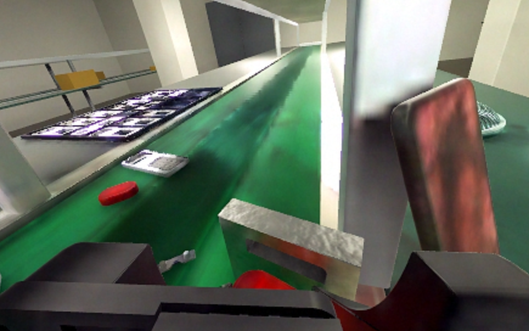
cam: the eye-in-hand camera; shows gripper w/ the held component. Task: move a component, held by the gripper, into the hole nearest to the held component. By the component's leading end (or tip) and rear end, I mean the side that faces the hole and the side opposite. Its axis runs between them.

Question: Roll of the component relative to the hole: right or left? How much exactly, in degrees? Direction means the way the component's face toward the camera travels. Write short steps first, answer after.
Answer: Across its leading end, its midline runs from (258, 271) to (308, 299)
Matched to the hole, that would run from (258, 273) to (309, 297)
So it's rolled about 8° right
So: Right, 8 degrees
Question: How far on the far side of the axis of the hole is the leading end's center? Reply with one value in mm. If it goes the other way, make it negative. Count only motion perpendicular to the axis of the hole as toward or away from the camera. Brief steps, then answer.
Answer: Leading end at (282, 284), hole at (282, 259)
Gap along the axis ≈ 8.6 mm
Pushed straight in, it lands at (287, 273)
Its miss has a component of 9.4 px away from the camera
Scale that way ≈ 0.77 px/mm
Offset = 9.4 / 0.77 = 12.2 mm
So: +12.2
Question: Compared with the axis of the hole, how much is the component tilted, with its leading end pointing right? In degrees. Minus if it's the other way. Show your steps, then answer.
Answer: Leading end at (282, 284)
10 mm back along its center line: (276, 299)
If it were straight, that would be at (276, 299)
The difference has a component of 0.2 px left
At about 1.69 px/mm, that's 0.2 / 1.69 = 0.1 mm
Its rear end leans asin(0.1 / 10) = 1° that way, so its leading end points right
So: +1
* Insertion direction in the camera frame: [0.46, -0.45, 0.77]
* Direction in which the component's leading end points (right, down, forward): [0.47, -0.44, 0.77]
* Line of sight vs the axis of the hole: 60 degrees
